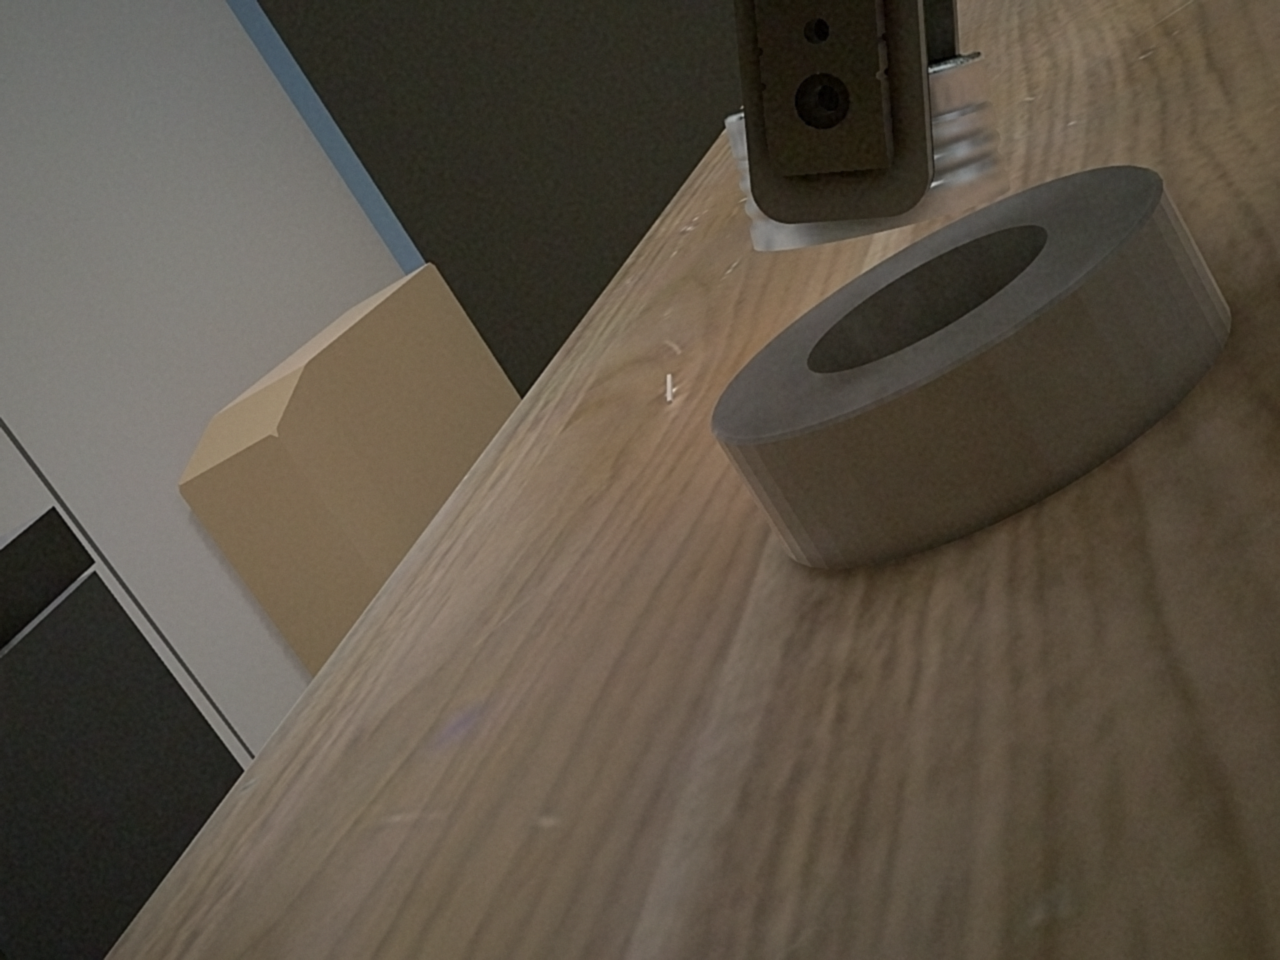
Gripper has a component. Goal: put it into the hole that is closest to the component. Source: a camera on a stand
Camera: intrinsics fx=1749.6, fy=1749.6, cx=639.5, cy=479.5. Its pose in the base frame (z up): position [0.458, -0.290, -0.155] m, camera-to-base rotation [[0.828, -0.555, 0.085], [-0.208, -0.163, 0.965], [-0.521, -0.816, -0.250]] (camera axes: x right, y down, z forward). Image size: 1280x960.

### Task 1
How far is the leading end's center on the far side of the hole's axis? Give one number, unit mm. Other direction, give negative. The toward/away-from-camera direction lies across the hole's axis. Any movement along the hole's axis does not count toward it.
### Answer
-0.2

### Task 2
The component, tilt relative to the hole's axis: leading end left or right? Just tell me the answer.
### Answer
left

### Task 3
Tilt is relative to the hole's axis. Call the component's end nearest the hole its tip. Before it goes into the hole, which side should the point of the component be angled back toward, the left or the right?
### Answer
It should be angled back toward the right.

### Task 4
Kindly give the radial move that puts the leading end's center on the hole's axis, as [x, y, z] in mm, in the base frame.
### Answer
[-0.2, 0.3, 0.0]
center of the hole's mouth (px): x=924, y=298
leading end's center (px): x=880, y=218

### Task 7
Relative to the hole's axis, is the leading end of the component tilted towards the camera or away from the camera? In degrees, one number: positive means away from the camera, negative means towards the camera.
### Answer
-5

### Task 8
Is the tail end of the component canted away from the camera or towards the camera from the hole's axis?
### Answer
away
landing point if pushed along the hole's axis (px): x=926, y=297

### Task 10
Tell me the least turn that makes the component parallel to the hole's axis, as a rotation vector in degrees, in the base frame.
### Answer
[0, -18, 0]

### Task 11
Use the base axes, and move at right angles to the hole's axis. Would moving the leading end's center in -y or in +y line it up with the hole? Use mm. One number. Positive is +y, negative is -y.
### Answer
0.3
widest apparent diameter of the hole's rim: 274 px
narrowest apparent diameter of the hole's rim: 66 px
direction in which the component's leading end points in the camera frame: [0.24, 0.95, 0.21]
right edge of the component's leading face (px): x=1009, y=187
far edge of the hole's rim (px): x=909, y=271
